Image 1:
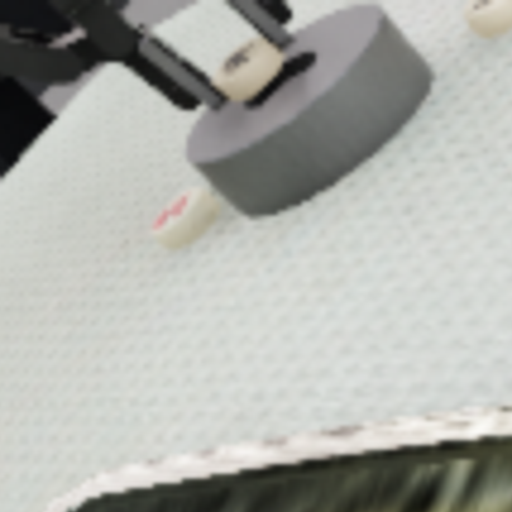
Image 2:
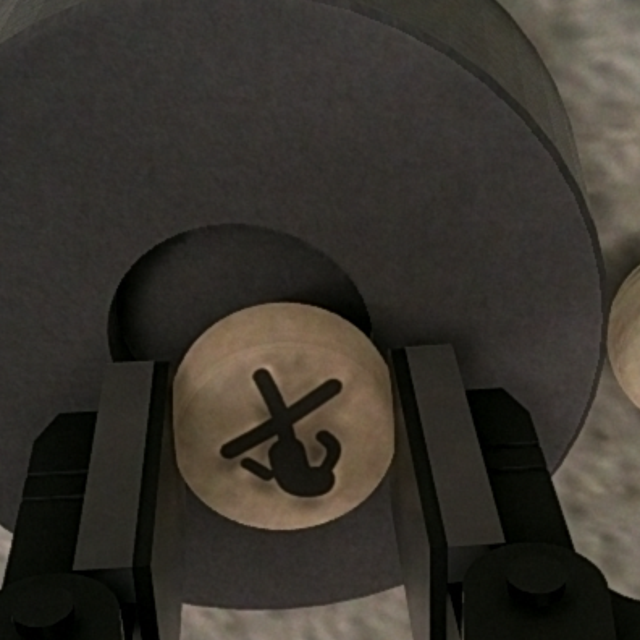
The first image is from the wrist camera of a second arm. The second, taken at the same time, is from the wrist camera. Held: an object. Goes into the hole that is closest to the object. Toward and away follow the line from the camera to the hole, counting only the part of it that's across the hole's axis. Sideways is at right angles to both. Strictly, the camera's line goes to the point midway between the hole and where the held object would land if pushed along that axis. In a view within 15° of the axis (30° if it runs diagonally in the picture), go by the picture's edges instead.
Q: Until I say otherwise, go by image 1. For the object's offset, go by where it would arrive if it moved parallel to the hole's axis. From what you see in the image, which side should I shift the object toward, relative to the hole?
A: The right

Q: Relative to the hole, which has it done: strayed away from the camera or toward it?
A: away

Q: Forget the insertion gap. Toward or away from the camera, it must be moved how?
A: Toward the camera

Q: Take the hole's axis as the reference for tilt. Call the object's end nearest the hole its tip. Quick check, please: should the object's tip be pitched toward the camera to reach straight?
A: Yes

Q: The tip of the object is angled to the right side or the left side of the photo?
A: It is angled to the right side.

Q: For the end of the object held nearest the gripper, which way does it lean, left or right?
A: left
